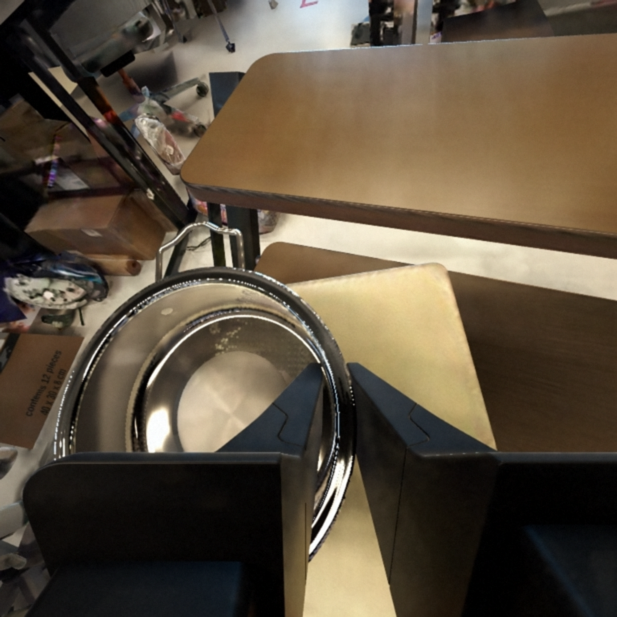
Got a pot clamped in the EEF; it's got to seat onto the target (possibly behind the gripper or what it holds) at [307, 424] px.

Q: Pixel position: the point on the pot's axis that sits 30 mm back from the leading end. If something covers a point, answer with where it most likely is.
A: (191, 418)

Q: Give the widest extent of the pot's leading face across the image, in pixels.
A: 230 px

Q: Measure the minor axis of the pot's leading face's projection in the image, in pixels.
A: 200 px

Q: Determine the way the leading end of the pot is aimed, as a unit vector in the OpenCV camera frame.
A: [0.21, 0.26, 0.94]

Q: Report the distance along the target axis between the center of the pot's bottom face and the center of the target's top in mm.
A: Unclear when looking along the axis: about 17 to 32 mm. A look from the side would settle it.

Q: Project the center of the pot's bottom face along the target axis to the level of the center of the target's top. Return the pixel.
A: (256, 419)

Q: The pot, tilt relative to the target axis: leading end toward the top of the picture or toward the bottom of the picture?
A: Up

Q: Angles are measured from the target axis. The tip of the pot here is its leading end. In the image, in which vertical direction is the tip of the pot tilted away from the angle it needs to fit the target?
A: Up

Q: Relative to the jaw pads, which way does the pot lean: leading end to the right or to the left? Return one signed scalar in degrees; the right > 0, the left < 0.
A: 12

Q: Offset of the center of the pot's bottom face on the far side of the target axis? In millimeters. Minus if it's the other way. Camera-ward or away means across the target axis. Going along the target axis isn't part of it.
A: 24.0

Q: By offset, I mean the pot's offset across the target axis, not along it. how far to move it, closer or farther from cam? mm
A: closer, 24.0 mm

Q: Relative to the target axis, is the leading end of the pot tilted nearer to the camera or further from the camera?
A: Further

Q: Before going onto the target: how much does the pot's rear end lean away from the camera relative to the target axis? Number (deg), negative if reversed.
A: -4
